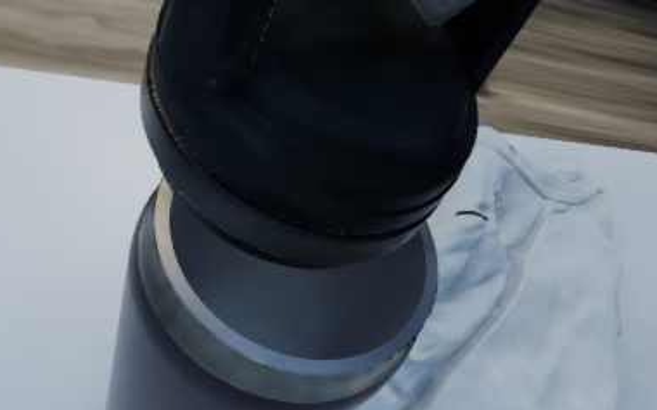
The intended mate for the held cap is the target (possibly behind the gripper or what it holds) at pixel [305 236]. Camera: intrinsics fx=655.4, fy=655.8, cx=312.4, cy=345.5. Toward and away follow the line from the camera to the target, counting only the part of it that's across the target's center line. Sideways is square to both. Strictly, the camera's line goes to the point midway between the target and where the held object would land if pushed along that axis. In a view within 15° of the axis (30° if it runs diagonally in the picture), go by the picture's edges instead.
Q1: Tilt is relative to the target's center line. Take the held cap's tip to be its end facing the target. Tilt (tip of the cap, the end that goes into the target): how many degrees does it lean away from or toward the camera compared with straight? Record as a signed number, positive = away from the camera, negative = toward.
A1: -3°
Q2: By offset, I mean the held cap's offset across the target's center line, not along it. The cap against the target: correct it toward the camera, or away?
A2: toward the camera
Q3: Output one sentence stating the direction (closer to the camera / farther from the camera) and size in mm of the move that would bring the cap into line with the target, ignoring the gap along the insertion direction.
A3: Move it 15.2 mm closer to the camera.
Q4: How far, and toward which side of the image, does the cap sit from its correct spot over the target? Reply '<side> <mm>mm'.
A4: left 14.0mm
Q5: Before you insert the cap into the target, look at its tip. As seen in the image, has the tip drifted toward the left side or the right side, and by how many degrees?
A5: The left side, 2 degrees
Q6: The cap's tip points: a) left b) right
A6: a
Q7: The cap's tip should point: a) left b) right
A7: b
